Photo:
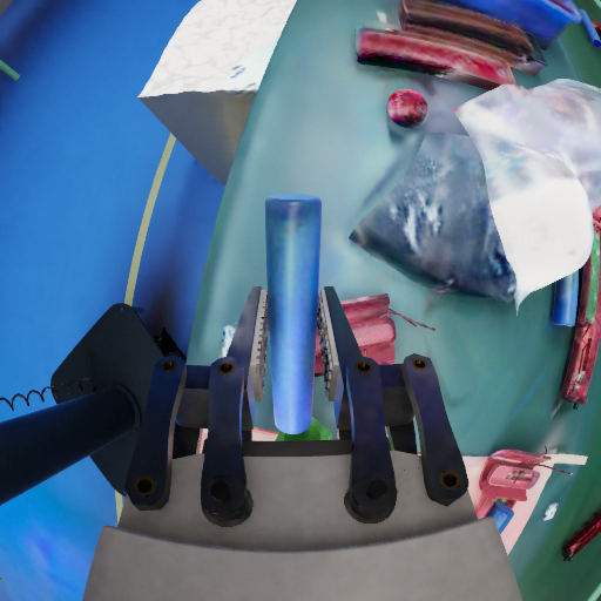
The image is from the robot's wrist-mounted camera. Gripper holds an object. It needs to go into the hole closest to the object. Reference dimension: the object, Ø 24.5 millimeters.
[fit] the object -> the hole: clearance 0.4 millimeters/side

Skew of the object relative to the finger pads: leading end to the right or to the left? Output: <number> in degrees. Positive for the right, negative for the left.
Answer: 0
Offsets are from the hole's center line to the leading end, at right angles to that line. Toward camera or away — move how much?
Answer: 6.5 mm toward the camera.
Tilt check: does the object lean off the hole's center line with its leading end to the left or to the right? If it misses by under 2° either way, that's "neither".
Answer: left
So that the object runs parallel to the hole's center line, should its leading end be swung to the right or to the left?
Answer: right
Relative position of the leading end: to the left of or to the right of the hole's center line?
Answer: left
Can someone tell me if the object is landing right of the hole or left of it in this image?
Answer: It's landing left of it.
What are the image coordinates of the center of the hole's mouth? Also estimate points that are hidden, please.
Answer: x=302, y=438
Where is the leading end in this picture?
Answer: x=293, y=421
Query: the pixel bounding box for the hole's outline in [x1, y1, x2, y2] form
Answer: [283, 423, 321, 453]
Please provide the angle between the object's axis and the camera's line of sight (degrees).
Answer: 39°
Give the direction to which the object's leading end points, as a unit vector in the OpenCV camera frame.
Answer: [-0.01, 0.88, 0.47]
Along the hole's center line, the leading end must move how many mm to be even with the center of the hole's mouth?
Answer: 11.9 mm
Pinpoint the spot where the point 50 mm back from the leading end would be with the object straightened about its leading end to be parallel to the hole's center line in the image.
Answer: x=278, y=366
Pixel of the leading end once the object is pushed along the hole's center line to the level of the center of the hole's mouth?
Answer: x=296, y=432
